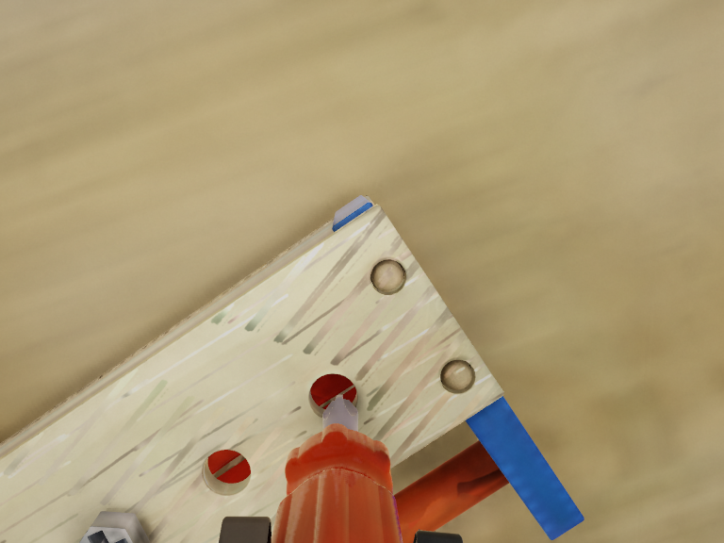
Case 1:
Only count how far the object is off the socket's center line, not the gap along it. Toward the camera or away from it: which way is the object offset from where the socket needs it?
Away

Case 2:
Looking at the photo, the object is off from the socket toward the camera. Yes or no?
No

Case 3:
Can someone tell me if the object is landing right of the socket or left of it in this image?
It's landing right of it.
